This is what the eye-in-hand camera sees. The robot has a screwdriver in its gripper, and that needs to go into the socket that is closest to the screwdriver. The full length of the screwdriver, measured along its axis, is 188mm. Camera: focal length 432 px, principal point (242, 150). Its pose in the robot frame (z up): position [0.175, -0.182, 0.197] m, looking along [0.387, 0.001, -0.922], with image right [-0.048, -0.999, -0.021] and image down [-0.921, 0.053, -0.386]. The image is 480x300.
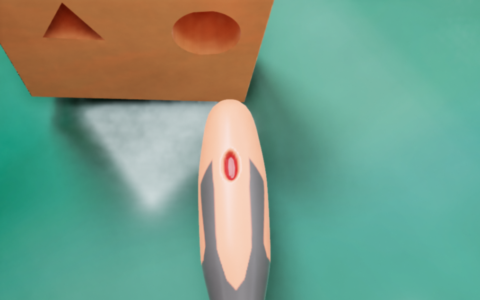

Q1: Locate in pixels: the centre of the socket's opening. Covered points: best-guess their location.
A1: (206, 34)
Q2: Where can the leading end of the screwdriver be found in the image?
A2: (229, 102)
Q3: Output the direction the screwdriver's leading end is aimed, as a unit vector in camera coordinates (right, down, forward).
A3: [-0.05, -0.92, 0.39]
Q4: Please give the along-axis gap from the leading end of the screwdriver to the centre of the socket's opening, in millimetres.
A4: 28 mm
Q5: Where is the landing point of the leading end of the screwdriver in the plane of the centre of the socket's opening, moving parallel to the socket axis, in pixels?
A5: (226, 42)
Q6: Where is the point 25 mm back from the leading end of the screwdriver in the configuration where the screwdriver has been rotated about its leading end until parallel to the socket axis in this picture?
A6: (231, 162)
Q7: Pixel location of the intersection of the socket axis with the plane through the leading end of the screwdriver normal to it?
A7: (207, 95)
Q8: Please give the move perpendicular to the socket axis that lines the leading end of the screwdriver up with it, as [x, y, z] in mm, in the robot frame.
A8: [0.0, 7.6, 6.0]
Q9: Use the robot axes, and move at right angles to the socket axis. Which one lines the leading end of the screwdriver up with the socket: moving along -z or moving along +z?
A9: +z
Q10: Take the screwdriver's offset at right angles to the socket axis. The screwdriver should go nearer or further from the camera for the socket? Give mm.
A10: Nearer, 6 mm.
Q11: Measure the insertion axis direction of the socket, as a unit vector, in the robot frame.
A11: [1.00, 0.00, 0.00]
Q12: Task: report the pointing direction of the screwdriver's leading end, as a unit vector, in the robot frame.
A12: [1.00, 0.00, -0.01]
